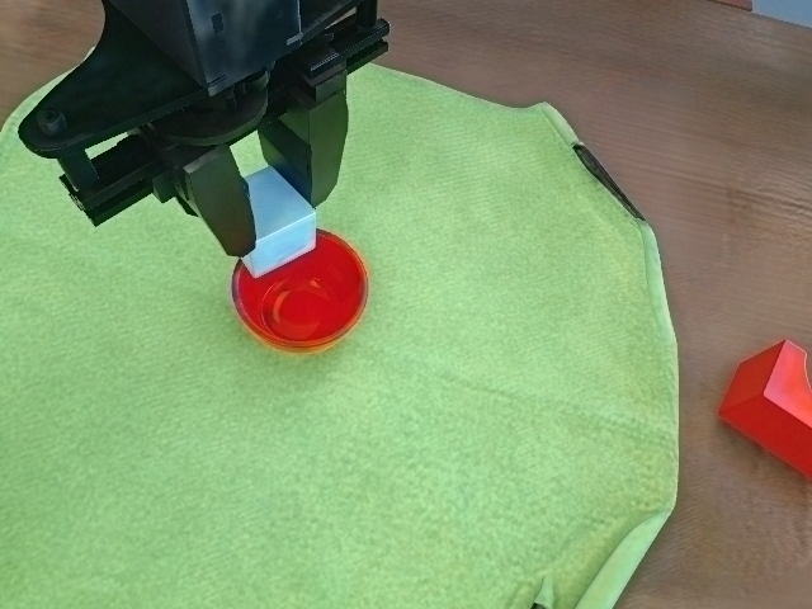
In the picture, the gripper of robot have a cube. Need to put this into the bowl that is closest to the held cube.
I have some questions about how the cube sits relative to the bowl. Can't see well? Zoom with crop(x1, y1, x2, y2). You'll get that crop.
crop(200, 60, 560, 420)
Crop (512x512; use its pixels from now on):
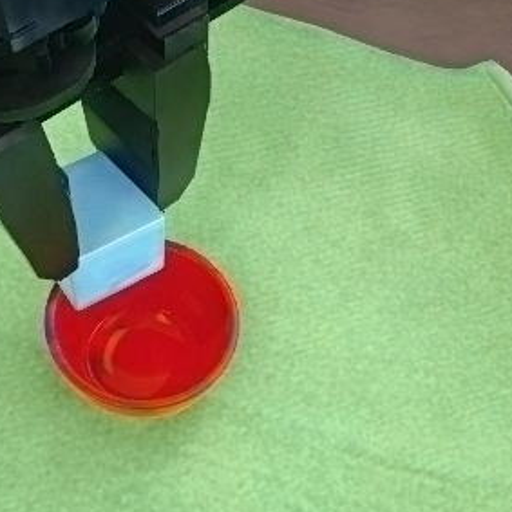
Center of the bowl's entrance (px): (143, 318)
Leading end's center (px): (97, 255)
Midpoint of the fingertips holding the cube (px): (87, 207)
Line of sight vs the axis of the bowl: 26°
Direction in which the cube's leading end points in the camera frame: [-0.14, 0.42, 0.90]
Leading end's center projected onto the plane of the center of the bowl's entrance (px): (97, 261)
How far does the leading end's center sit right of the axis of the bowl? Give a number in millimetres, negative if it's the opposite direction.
-10.7
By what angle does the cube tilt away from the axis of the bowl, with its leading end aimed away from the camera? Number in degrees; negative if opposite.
0
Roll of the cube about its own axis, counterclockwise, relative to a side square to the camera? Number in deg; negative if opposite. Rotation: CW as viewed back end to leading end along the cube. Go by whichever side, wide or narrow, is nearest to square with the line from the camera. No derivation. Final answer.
24
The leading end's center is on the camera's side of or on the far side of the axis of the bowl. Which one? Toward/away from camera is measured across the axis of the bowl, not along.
Far side
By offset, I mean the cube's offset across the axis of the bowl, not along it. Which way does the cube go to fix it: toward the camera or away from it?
Toward the camera, 16.2 mm.
